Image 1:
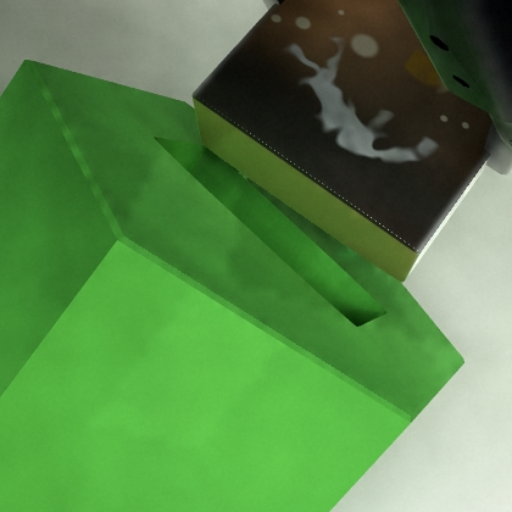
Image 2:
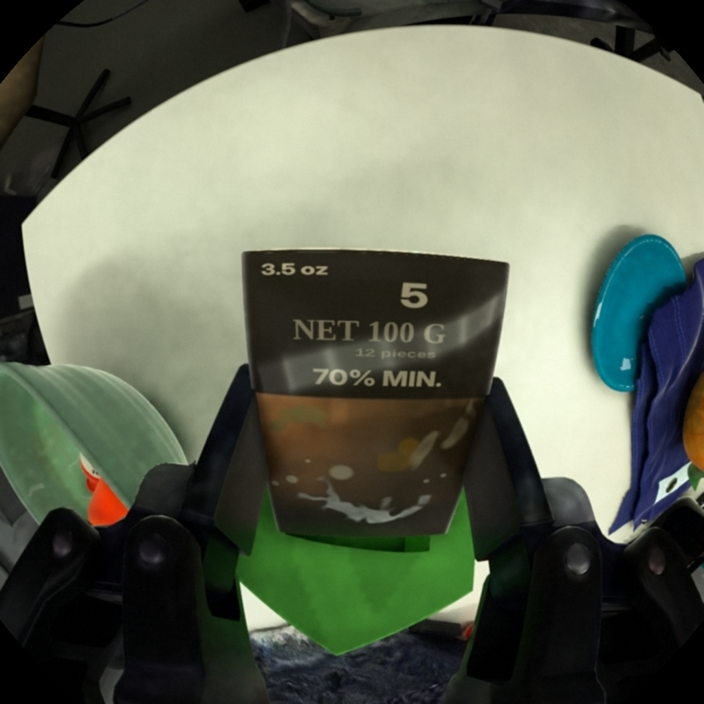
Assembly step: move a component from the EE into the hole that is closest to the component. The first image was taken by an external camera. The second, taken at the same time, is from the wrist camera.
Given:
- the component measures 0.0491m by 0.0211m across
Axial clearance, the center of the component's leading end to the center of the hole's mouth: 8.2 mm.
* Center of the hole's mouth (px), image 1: [276, 229]
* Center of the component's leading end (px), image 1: [302, 196]
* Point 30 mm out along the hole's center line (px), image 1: [376, 104]
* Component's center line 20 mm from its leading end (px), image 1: [363, 120]
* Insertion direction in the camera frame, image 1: [-0.64, 0.73, 0.22]
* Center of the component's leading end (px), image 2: [362, 512]
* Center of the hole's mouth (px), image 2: [358, 515]
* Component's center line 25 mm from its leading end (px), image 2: [367, 451]
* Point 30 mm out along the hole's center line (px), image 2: [376, 499]
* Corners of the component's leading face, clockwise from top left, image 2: [288, 485], [434, 488], [447, 535], [277, 533]
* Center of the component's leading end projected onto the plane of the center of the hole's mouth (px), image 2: [358, 515]
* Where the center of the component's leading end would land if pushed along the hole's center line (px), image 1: [276, 229]
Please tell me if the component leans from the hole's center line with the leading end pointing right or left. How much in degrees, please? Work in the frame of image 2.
5° right
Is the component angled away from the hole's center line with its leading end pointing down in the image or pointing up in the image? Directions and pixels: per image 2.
Down
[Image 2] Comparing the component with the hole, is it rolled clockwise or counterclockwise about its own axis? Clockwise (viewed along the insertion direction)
Counterclockwise
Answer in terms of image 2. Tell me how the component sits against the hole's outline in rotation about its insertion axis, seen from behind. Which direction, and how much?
Counterclockwise, 5 degrees
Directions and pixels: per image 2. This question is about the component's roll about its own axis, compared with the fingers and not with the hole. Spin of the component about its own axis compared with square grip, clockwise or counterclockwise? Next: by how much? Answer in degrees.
1° counterclockwise
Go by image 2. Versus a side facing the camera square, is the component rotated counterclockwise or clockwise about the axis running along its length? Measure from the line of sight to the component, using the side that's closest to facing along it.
Counterclockwise
